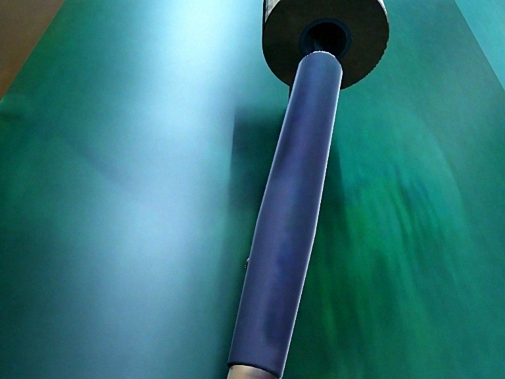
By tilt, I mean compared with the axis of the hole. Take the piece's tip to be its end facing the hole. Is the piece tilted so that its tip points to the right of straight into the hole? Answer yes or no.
yes

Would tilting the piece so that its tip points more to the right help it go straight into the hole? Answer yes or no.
no

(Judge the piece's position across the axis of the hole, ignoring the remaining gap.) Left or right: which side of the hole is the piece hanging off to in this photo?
left
